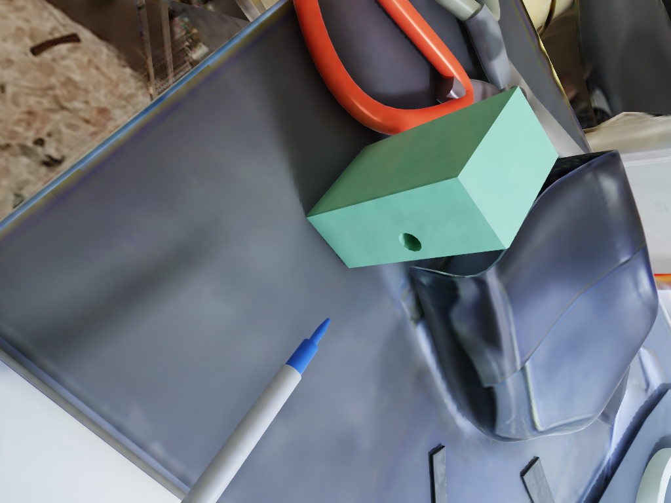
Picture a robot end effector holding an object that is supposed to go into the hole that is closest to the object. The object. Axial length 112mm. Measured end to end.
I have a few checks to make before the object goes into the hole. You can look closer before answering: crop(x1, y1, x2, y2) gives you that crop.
crop(190, 140, 510, 460)
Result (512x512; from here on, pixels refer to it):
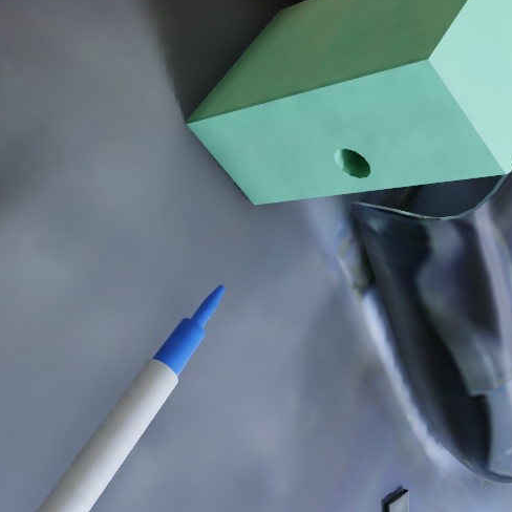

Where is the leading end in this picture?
(222, 287)

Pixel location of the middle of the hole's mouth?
(352, 163)

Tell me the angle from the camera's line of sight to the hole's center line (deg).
55 deg

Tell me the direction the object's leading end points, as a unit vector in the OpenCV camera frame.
[0.49, -0.62, 0.62]

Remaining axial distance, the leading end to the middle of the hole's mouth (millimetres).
33.6 mm

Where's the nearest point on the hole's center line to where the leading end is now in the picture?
(254, 308)

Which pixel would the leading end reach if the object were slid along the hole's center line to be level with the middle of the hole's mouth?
(322, 145)

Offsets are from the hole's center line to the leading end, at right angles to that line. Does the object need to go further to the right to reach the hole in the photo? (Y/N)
Y

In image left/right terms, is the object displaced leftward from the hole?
Yes

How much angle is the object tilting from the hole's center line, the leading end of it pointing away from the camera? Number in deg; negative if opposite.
9

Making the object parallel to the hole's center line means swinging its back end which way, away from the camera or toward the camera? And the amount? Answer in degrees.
Away, 9 deg
